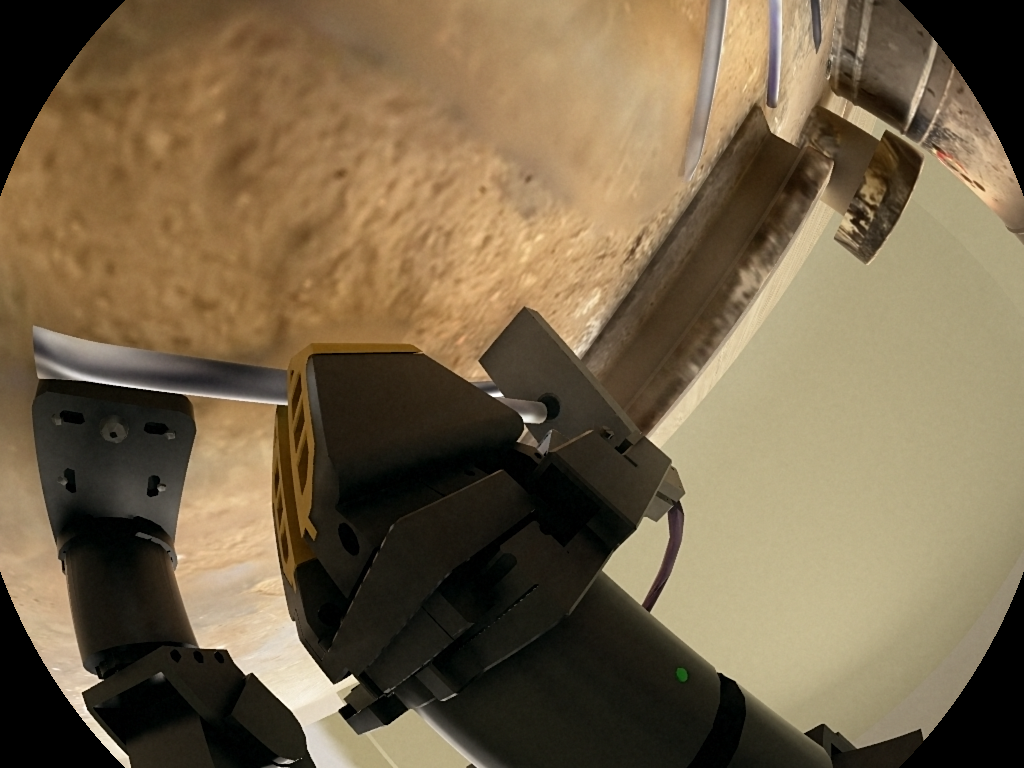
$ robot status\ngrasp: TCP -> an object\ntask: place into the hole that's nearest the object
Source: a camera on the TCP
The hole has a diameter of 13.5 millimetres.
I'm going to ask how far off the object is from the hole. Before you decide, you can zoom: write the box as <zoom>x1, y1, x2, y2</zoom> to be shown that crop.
<zoom>490, 370, 590, 470</zoom>
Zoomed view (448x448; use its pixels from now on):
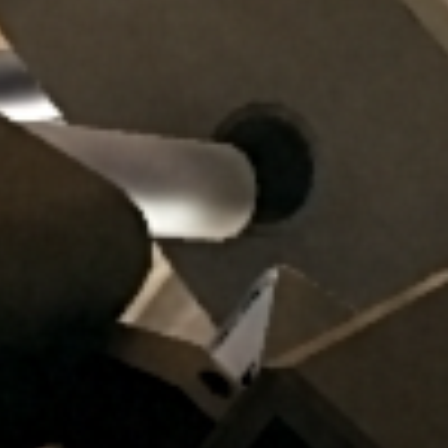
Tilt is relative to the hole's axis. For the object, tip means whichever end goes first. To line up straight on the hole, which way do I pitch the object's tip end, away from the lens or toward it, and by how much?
Away from the lens, 9°
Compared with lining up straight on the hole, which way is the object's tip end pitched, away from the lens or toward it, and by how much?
Toward the lens, 9°
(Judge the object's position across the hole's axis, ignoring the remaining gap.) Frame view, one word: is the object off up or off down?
down
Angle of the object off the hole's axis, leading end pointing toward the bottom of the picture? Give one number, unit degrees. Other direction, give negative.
5
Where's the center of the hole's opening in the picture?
(263, 169)
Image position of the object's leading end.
(218, 191)
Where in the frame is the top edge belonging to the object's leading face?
(218, 143)
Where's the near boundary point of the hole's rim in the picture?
(314, 166)
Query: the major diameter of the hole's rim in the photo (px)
112
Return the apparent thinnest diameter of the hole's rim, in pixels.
97
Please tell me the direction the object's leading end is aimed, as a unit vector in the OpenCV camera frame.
[0.68, 0.11, 0.72]
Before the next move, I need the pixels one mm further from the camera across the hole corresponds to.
7.2
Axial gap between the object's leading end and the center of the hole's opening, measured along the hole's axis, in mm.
10 mm
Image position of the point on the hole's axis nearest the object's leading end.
(222, 171)
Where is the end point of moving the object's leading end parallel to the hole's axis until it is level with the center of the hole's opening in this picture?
(260, 188)
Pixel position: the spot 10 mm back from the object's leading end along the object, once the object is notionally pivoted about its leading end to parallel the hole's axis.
(174, 194)
